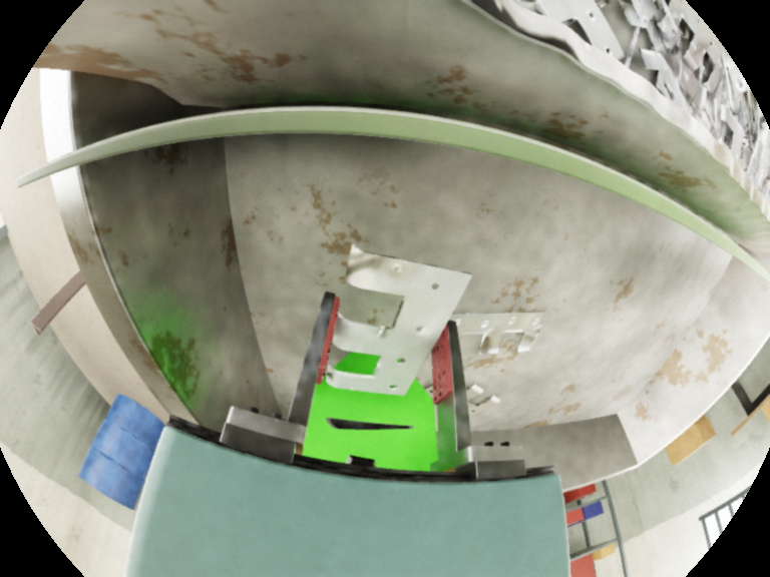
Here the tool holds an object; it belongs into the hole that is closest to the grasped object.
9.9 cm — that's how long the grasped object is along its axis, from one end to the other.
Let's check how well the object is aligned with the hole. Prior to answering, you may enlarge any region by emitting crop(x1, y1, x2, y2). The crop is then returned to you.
crop(260, 200, 540, 480)
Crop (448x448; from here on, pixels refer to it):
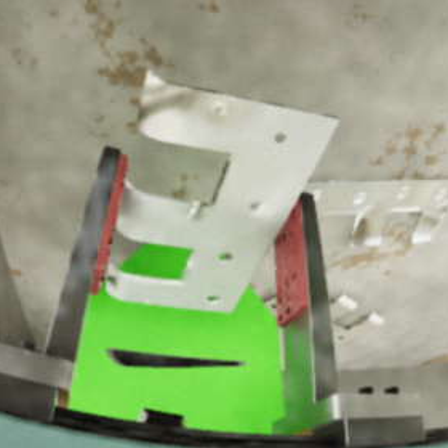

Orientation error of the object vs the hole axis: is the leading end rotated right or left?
left

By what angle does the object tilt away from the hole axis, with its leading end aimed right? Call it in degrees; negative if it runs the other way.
-8

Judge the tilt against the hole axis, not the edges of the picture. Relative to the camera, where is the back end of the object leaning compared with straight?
Toward the camera

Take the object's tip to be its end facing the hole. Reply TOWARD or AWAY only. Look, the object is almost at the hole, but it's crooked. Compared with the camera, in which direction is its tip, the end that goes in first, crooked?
AWAY

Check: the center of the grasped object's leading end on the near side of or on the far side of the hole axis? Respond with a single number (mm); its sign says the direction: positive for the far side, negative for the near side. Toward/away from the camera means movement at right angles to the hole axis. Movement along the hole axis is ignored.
14

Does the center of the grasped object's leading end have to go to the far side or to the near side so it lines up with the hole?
near side
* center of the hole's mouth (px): (175, 364)
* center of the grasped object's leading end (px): (168, 304)
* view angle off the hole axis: 26°
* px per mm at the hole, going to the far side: 2.1
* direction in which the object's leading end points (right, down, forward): [-0.25, 0.76, 0.60]
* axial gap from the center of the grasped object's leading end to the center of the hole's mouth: 25 mm
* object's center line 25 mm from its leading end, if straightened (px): (173, 266)
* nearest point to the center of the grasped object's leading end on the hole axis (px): (180, 336)
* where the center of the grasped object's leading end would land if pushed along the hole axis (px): (165, 335)
